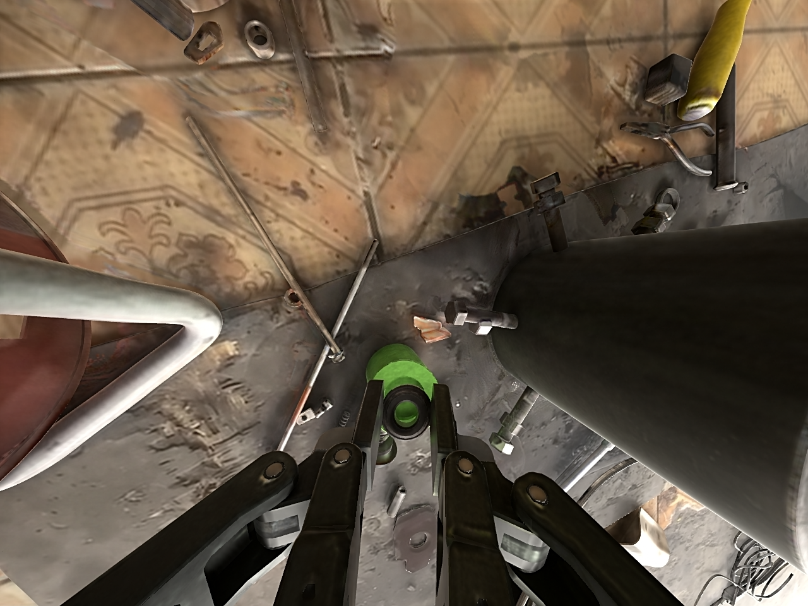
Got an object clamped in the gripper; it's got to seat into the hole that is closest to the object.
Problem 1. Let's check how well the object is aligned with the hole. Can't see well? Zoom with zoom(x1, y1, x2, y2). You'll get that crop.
zoom(370, 350, 470, 450)
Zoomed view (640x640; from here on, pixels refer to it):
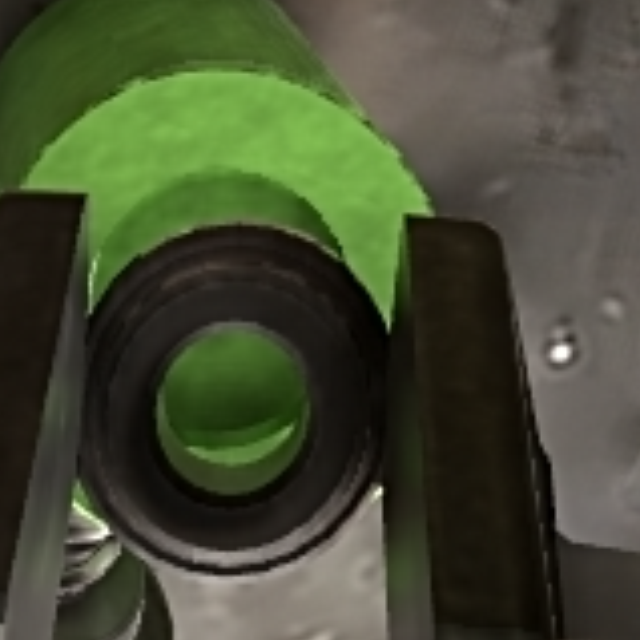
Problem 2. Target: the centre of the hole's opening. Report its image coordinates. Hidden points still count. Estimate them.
[218, 307]
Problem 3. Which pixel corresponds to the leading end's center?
[233, 386]
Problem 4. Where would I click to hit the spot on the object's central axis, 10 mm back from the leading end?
[232, 412]
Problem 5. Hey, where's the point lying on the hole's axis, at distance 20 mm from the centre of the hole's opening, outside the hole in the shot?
[214, 354]
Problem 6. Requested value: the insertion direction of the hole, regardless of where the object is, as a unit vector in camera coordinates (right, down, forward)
[0.02, 0.17, 0.98]
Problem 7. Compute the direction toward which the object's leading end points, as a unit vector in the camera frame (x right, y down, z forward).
[0.02, 0.23, 0.97]
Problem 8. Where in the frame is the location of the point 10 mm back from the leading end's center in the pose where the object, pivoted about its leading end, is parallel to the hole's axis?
[232, 420]
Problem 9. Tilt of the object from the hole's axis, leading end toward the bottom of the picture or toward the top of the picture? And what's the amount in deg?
down, 3°
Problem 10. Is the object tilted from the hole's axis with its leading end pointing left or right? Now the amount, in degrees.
0°
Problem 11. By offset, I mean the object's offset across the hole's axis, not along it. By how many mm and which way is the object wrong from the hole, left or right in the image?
1.7 mm right
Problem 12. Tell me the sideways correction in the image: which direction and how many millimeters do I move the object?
Left, 1.7 mm
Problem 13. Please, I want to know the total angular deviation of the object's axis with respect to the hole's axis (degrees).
3°
